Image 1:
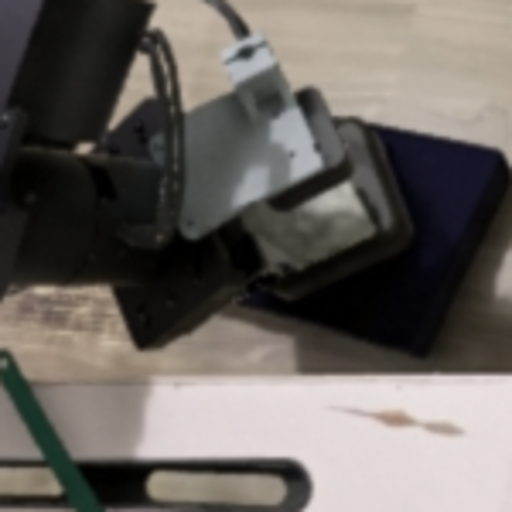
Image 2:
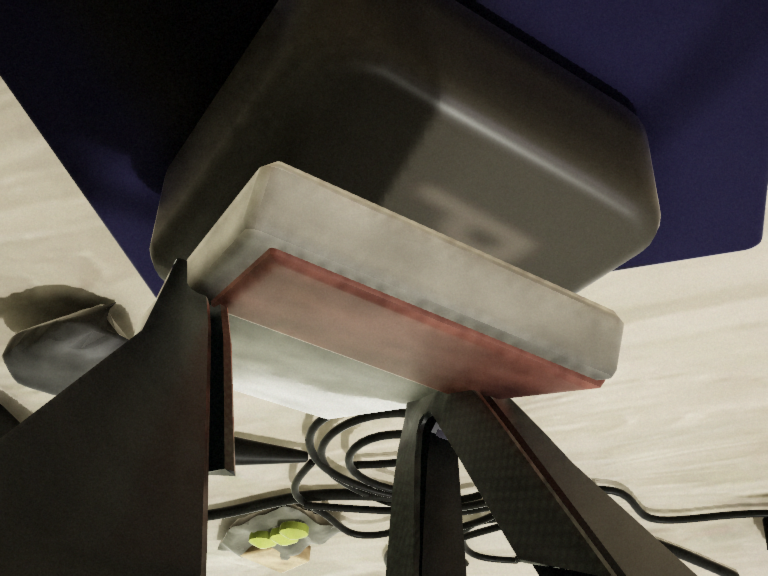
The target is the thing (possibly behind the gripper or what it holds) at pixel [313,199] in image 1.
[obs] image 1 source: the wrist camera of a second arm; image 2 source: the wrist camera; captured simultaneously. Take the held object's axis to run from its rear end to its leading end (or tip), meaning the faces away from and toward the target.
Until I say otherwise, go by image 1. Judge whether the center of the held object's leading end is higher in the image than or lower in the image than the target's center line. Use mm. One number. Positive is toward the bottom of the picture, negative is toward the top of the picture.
27

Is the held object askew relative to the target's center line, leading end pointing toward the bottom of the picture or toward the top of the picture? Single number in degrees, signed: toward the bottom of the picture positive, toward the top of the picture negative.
6.8

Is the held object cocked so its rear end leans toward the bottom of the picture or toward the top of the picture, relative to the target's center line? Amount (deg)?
6.8° up

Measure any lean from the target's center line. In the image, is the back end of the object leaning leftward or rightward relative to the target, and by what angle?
Rightward, 17.9°
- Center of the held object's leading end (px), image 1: [271, 234]
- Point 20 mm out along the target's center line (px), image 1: [301, 190]
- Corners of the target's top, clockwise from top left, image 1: [228, 170], [360, 109], [403, 232], [267, 293]
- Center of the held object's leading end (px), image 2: [333, 312]
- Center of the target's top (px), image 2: [390, 255]
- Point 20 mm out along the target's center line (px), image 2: [384, 337]
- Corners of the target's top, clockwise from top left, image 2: [325, 34], [683, 227], [430, 390], [137, 280]
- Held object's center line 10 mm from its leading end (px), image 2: [317, 370]
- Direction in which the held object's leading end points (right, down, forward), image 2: [0.24, -0.92, 0.30]
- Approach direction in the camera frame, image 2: [0.06, -0.82, 0.57]
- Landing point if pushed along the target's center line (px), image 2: [350, 160]
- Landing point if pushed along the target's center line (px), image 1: [292, 248]

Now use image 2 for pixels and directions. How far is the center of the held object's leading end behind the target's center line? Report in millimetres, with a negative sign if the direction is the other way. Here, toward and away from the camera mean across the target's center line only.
-28
